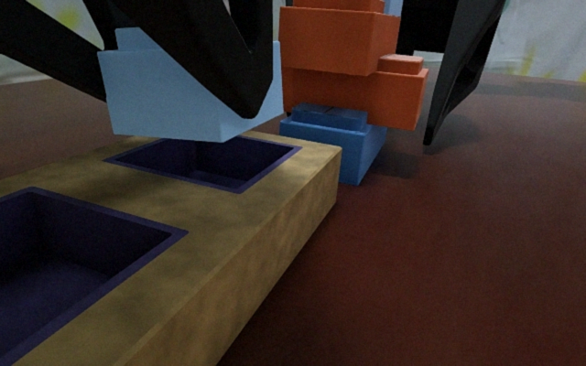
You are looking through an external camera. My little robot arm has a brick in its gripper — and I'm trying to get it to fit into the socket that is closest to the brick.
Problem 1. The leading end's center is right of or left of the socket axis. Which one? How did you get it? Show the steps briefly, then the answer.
Leading end at (204, 122), socket at (211, 153)
Gap along the axis ≈ 8.6 mm
Pushed straight in, it lands at (205, 153)
Its miss has a component of 6.8 px left
Scale that way ≈ 3.75 px/mm
Offset = 6.8 / 3.75 = 1.8 mm
Final answer: Left
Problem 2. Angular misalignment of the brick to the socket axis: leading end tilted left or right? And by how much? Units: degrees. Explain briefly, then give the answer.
Leading end at (204, 122)
10 mm back along its center line: (199, 84)
If it were straight, that would be at (203, 84)
The difference has a component of 4.2 px left
At about 4.05 px/mm, that's 4.2 / 4.05 = 1.0 mm
Its back end leans asin(1.0 / 10) = 6° that way, so its leading end points right
Final answer: Right, 6 deg
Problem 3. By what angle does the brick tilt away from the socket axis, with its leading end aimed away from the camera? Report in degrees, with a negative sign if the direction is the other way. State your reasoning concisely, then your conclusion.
If it were straight, the brick would be seen about 75° from end-on
It's seen about 78° from end-on
Its back end leans 78 - 75 = 3° away from the camera, so its leading end points towards the camera
Final answer: -3
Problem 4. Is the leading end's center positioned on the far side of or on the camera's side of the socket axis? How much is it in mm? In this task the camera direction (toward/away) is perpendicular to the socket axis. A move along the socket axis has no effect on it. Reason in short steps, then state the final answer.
Leading end at (204, 122), socket at (211, 153)
Gap along the axis ≈ 8.6 mm
Pushed straight in, it lands at (205, 153)
Its miss has a component of 0.6 px towards the camera
Scale that way ≈ 1.21 px/mm
Offset = 0.6 / 1.21 = 0.5 mm
Final answer: Camera's side, 0.5 mm
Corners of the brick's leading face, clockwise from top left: (112, 134), (191, 109), (284, 113), (222, 142)
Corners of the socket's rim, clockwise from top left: (113, 159), (195, 128), (294, 147), (236, 189)
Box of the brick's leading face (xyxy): [112, 109, 284, 142]
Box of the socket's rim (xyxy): [113, 128, 294, 189]
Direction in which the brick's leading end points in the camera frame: [0.04, 0.93, 0.37]
